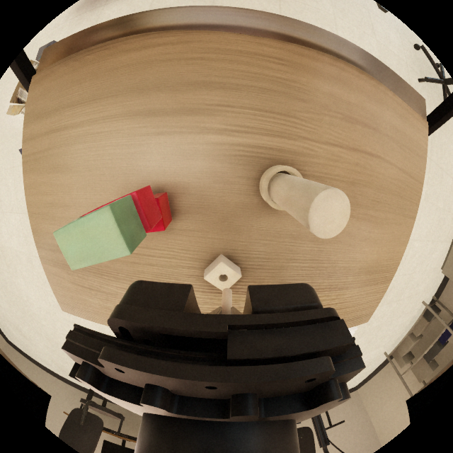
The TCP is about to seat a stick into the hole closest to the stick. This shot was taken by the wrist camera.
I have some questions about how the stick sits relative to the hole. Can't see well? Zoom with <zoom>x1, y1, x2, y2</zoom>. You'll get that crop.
<zoom>180, 240, 280, 340</zoom>
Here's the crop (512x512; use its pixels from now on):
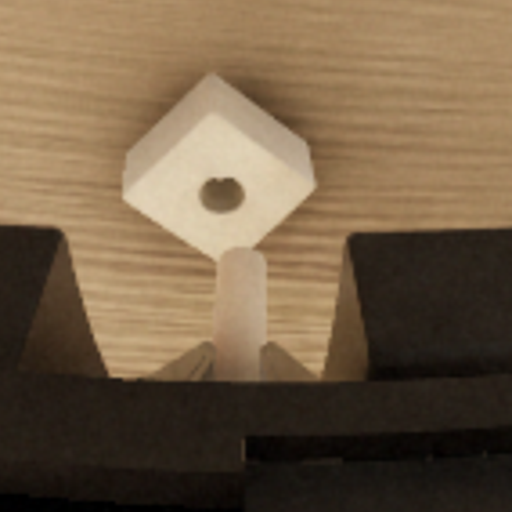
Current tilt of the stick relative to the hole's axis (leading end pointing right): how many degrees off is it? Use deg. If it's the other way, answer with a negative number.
+4
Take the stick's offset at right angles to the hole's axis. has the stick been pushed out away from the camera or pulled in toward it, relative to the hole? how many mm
pulled in toward the camera, 1.9 mm
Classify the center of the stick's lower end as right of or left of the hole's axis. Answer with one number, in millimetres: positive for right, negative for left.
+3.0
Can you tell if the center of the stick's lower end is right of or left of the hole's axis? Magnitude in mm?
Right, 3.0 mm
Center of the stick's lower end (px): (241,263)
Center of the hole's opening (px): (222,196)
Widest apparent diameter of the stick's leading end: 49 px
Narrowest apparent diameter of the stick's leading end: 36 px
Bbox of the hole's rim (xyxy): [199, 177, 245, 214]
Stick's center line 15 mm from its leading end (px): (240,319)
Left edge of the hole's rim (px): (198,197)
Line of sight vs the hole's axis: 36°
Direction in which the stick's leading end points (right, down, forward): [0.02, -0.36, 0.93]
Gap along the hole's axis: 24.1 mm
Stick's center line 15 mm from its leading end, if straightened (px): (246,319)
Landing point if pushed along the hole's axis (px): (236,188)
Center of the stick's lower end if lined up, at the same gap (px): (226,272)
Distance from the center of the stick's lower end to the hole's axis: 3.5 mm
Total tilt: 4°
